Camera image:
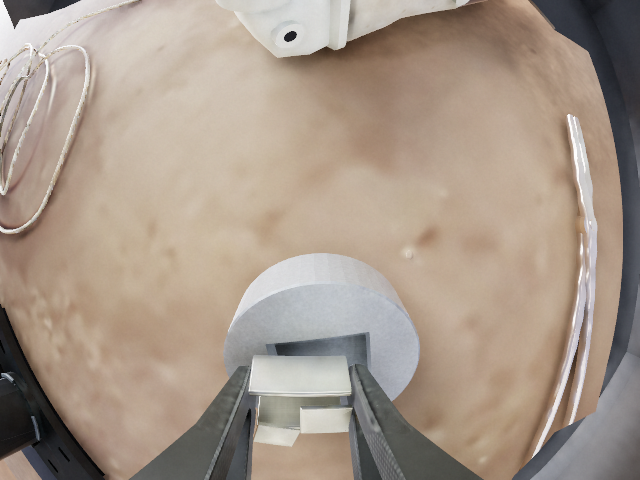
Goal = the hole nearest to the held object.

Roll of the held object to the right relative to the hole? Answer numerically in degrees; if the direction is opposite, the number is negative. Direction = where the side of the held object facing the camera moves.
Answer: 10
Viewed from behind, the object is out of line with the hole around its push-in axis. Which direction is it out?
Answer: Clockwise
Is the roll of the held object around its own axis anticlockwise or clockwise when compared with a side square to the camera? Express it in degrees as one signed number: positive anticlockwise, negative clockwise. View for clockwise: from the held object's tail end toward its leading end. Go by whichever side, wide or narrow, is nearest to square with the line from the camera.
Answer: 0
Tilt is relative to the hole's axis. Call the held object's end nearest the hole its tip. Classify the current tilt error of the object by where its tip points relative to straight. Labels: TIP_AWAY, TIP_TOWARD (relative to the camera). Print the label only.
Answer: TIP_TOWARD
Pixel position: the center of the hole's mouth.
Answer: (322, 370)
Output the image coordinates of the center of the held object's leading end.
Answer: (299, 373)
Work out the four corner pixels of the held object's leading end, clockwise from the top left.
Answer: (253, 351), (345, 352), (338, 390), (260, 389)
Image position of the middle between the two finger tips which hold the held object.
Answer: (301, 376)
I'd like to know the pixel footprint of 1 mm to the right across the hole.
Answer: 2.6
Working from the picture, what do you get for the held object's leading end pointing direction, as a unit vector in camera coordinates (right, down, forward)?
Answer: [-0.06, -0.45, 0.89]
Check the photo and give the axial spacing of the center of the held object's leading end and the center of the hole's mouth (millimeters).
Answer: 2 mm
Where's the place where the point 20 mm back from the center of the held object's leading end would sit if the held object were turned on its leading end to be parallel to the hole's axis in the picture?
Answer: (297, 414)
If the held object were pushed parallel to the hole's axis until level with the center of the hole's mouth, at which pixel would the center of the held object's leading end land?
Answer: (299, 369)
